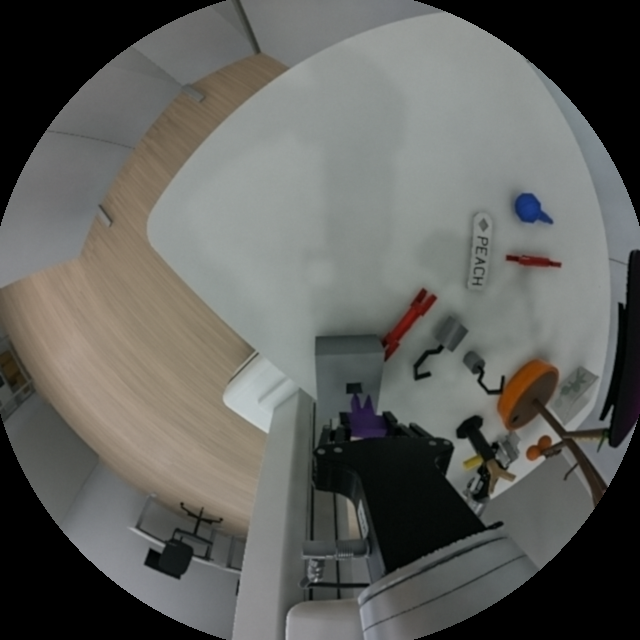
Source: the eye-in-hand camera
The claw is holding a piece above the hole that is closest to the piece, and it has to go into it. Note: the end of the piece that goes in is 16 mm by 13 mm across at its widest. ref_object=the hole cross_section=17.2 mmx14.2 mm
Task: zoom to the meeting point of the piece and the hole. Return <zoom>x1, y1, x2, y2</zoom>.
<zoom>300, 360, 400, 460</zoom>
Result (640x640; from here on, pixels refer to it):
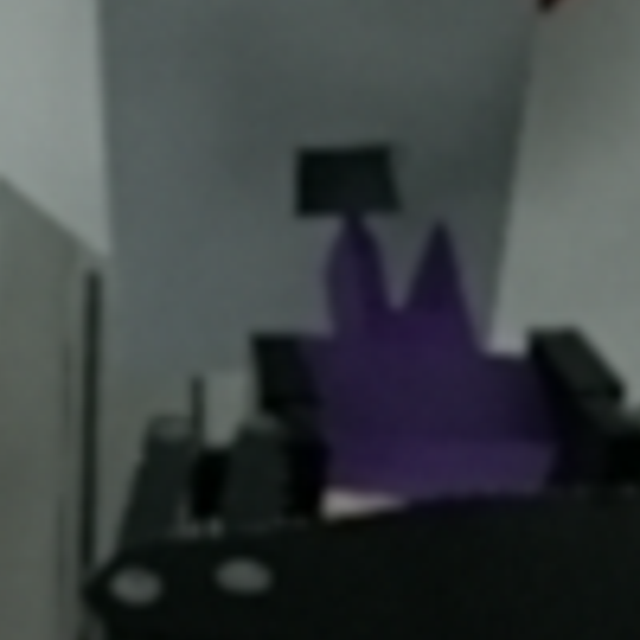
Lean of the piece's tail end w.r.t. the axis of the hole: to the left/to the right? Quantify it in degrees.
0 degrees
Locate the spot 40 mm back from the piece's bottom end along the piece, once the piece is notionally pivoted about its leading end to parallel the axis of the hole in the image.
[426, 447]
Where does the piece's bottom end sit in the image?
[384, 246]
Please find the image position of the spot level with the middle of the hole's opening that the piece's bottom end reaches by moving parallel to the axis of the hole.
[376, 210]
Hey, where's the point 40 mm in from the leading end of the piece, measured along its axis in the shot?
[425, 447]
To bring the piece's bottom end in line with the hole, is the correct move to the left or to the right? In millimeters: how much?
left, 2.9 mm
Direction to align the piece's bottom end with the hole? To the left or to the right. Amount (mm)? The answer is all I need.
left, 2.9 mm
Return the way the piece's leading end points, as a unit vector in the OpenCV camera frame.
[0.00, -0.38, 0.93]
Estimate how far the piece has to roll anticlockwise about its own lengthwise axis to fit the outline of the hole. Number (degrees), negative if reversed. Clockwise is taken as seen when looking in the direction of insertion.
13
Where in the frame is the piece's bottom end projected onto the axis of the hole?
[358, 218]
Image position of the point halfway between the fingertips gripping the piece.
[414, 397]
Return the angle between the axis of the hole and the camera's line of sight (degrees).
40 degrees
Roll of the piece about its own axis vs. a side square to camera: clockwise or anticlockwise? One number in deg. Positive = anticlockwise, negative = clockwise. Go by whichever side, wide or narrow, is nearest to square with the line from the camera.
-26
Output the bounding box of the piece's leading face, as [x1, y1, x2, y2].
[321, 208, 448, 283]
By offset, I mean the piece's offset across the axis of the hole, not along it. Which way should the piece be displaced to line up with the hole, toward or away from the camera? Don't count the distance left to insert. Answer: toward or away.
toward
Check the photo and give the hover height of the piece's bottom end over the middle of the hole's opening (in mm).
8.6 mm
